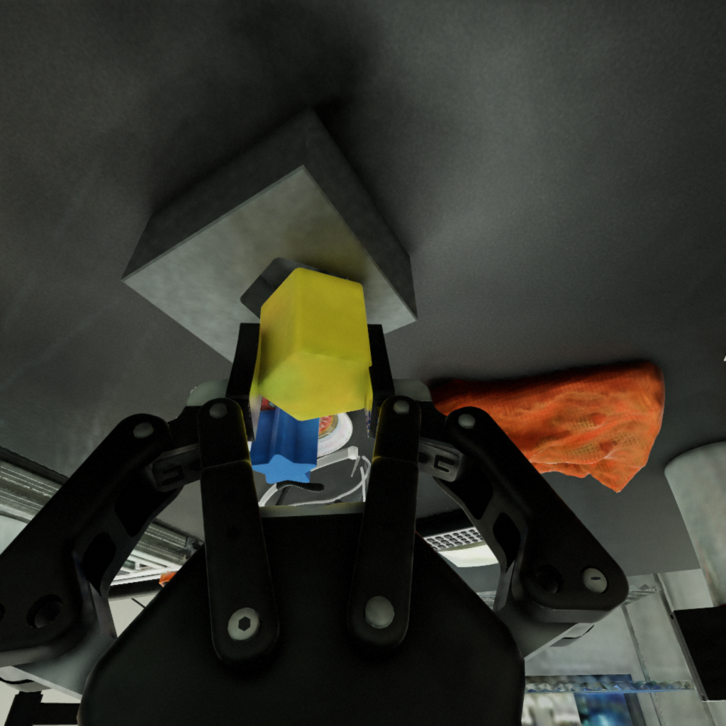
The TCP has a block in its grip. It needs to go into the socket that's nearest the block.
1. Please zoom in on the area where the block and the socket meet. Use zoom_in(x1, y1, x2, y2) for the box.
zoom_in(220, 200, 450, 430)
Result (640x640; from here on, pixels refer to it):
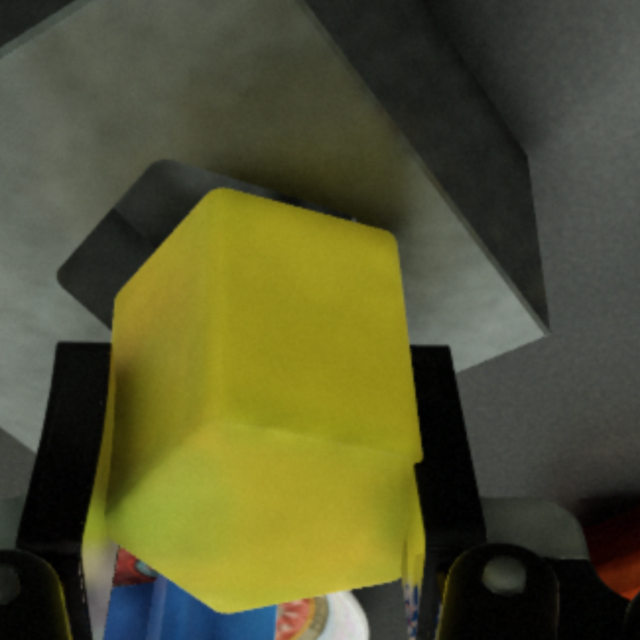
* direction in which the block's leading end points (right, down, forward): [-0.08, -0.77, 0.63]
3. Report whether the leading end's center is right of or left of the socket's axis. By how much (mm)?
right, 7 mm
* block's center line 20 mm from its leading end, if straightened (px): (259, 406)
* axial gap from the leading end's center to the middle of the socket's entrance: 2 mm
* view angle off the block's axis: 44°
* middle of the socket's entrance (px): (219, 285)
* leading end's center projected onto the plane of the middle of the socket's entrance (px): (267, 288)
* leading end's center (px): (266, 299)
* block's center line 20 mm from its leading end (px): (269, 405)
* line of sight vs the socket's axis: 44°
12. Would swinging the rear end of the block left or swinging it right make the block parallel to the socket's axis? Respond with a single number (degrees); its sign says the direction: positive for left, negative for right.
3
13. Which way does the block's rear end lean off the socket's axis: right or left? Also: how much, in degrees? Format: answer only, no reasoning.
right, 3°
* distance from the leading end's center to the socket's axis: 7 mm
